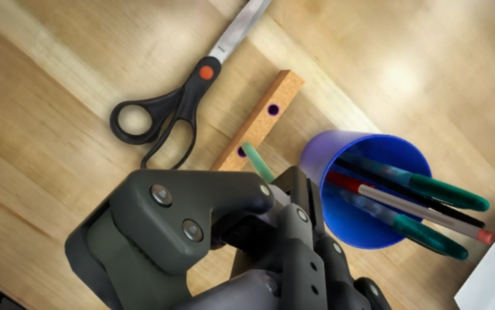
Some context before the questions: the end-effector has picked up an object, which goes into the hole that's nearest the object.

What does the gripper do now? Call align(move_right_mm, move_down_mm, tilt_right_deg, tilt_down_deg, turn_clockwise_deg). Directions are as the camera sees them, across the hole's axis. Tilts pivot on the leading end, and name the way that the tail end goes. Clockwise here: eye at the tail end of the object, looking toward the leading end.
align(-2.1, 4.8, 0, 0, 0)
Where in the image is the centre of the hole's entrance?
[243, 151]
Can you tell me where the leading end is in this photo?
[246, 146]
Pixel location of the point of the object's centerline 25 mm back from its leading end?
[250, 152]
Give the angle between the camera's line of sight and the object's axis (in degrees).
12
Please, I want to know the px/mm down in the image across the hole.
1.3
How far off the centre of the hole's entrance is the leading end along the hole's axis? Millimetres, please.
Unclear from nearly end-on: roughly 0 to 13 mm. A side view would help.
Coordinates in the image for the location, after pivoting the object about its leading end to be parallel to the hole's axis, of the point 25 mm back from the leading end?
[250, 152]
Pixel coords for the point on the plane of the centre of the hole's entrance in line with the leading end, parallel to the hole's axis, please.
[245, 145]
